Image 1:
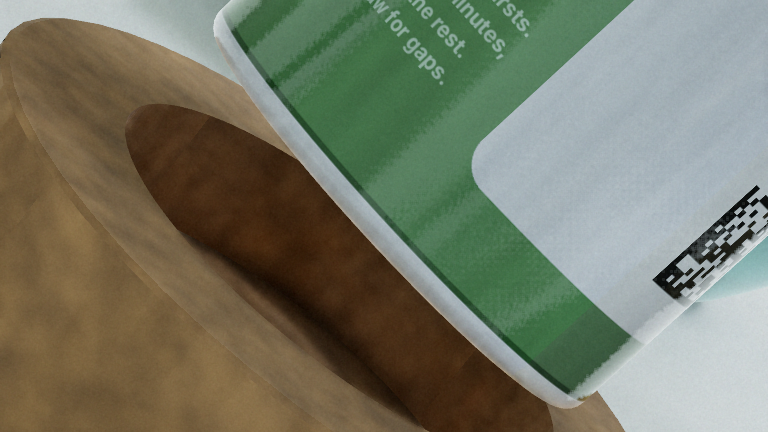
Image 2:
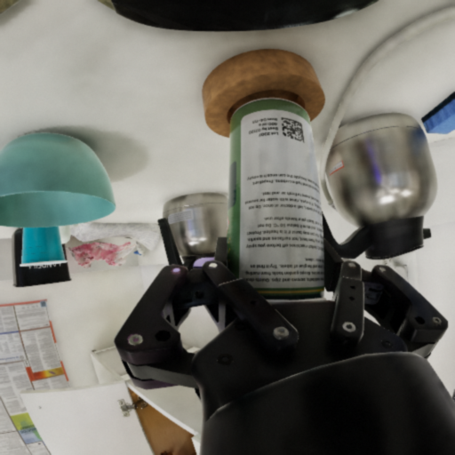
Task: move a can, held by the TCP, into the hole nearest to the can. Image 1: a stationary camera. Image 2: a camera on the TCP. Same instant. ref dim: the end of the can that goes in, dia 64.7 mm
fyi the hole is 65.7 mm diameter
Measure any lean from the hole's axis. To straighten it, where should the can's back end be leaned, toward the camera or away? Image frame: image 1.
It should be leaned toward the camera.

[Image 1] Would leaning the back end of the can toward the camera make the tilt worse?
No

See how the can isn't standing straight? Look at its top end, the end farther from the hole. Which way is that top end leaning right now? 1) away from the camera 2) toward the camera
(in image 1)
1

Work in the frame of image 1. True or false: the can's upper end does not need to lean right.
true

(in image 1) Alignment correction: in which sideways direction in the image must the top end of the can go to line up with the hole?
Left

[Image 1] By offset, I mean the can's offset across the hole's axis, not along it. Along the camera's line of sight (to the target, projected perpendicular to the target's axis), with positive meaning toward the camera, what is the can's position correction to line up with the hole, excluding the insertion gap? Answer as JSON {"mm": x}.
{"mm": -1}

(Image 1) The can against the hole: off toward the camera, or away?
toward the camera
